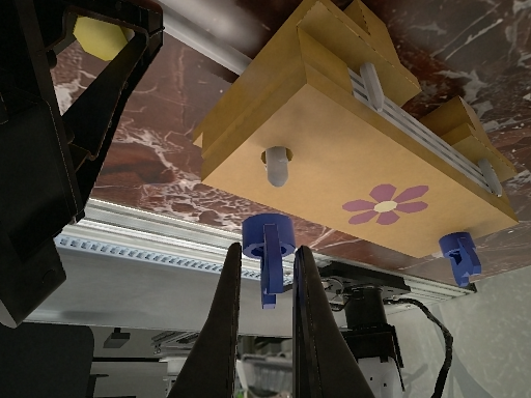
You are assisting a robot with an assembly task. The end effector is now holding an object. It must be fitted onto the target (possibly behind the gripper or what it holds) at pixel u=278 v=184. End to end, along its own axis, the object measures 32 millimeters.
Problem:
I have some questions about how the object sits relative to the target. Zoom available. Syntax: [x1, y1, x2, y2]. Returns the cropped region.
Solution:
[200, 150, 340, 290]
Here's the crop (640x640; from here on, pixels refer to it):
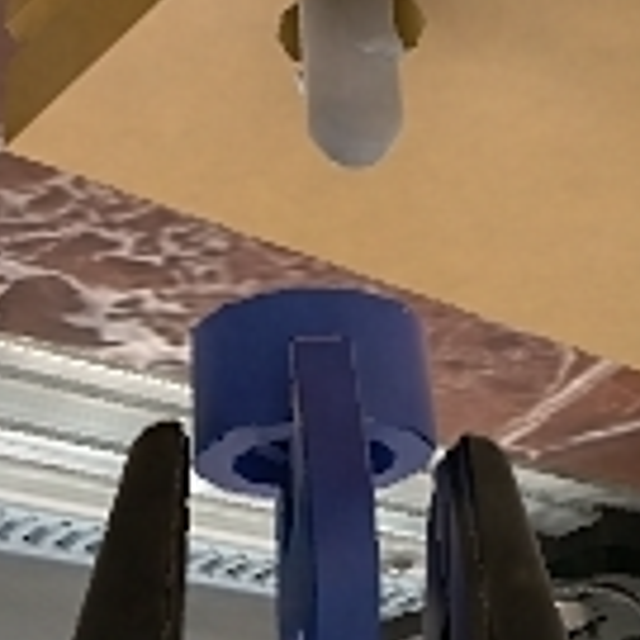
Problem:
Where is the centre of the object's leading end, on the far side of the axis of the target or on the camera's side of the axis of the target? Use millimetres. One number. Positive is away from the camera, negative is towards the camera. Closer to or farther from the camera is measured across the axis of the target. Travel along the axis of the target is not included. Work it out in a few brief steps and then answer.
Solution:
Leading end at [306, 333], target at [358, 155]
Gap along the axis ≈ 16.2 mm
Pushed straight on, it lands at [297, 182]
Its miss has a component of 22.6 px away from the camera
Scale that way ≈ 5.71 px/mm
Offset = 22.6 / 5.71 = 4.0 mm
=> 4.0
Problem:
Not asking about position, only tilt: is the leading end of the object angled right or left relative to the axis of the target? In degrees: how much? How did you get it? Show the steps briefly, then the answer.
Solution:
Leading end at [306, 333]
20 mm back along its center line: [319, 550]
If it were straight, that would be at [320, 545]
The difference has a component of 1.6 px left
At about 11.85 px/mm, that's 1.6 / 11.85 = 0.1 mm
Its tail end leans asin(0.1 / 20) = 0° that way
=> 0°
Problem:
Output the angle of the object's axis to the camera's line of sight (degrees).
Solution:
67
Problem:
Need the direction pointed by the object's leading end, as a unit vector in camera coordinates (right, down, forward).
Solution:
[-0.05, -0.89, 0.46]
